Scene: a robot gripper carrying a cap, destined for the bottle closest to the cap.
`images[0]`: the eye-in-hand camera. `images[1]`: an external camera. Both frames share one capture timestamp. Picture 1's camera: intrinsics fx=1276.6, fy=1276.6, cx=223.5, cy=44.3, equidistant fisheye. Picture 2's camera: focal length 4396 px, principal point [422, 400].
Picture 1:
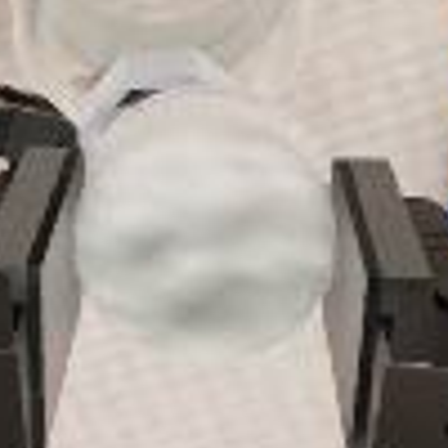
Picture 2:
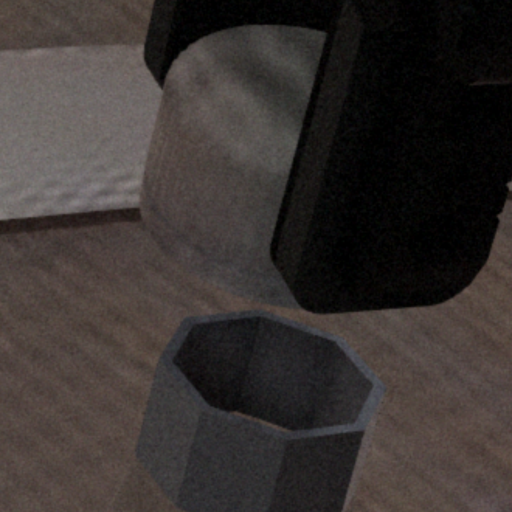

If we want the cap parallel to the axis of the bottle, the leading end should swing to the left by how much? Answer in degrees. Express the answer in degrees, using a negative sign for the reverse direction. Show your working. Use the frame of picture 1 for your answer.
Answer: Leading end at [206, 198]
10 mm back along its center line: [205, 229]
If it were straight, that would be at [210, 232]
The difference has a component of 4.6 px to the left
At about 8.18 px/mm, that's 4.6 / 8.18 = 0.6 mm
Its rear end leans asin(0.6 / 10) = 3° that way, so its leading end points to the right
=> 3
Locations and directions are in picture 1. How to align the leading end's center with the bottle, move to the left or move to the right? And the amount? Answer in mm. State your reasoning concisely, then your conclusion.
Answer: Leading end at [206, 198], bottle at [166, 158]
Gap along the axis ≈ 16.8 mm
Pushed straight on, it lands at [201, 149]
Its miss has a component of 35.2 px to the right
Scale that way ≈ 7.05 px/mm
Offset = 35.2 / 7.05 = 5.0 mm
=> left, 5.0 mm
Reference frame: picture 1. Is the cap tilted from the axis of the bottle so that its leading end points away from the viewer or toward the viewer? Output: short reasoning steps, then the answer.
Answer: If it were straight, the cap would be seen about 25° from end-on
It's seen about 23° from end-on
Its rear end leans 25 - 23 = 2° toward the viewer, so its leading end points away from the viewer
=> away
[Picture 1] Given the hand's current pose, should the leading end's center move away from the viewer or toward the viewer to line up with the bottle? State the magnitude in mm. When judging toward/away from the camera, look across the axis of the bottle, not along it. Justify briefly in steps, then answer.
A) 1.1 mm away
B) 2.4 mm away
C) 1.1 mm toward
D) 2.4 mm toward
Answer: Picture 1: leading end at [206, 198], bottle at [166, 158]
Picture 2: leading end at [277, 224], bottle at [273, 373]
Let g be the gap along the axis, d the offset away from picture 1's camera, and s the offset to the right in picture 1
s ≈ 5.0 mm
In picture 1 it looks 5.4 mm out along the axis: 0.39 g + 0.92 d - 0.03 s = 5.4
In picture 2 it looks 16.0 mm out along the axis: 0.85 g + 0.32 d + 0.42 s = 16.0
Solving: g = 16.8 mm, d = -1.1 mm
=> A
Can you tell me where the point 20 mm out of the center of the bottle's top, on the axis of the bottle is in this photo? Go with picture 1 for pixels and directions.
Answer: [169, 219]
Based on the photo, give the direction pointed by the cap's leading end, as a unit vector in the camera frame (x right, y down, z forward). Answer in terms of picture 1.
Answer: [0.00, -0.27, 0.96]
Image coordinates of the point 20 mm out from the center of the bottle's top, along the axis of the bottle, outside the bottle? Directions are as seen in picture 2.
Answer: [313, 223]
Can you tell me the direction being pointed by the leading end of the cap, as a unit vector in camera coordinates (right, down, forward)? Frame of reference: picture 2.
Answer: [-0.23, 0.78, 0.58]
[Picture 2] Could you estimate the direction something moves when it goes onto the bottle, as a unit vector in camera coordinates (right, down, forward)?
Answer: [-0.24, 0.82, 0.53]
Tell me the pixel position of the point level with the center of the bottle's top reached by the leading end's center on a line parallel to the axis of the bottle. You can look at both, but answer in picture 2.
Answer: [244, 349]
